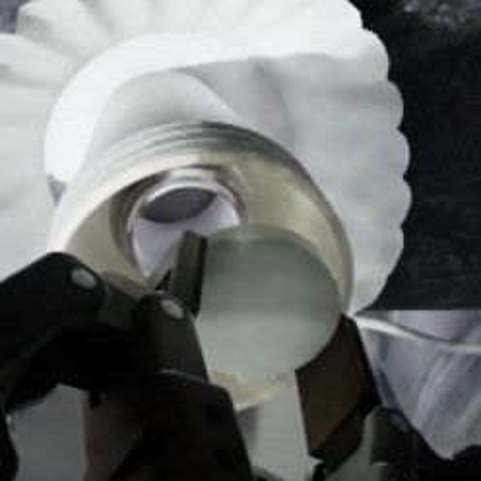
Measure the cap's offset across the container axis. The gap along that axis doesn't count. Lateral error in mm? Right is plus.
13.4 mm
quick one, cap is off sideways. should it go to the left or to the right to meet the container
to the left
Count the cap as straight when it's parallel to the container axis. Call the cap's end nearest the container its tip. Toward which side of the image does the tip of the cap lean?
Right
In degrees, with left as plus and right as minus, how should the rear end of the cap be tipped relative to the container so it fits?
-12°
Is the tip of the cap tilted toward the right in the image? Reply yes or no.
yes
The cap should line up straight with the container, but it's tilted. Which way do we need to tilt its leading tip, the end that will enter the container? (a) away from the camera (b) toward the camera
b
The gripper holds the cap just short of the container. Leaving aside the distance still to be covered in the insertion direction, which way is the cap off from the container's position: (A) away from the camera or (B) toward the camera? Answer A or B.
B
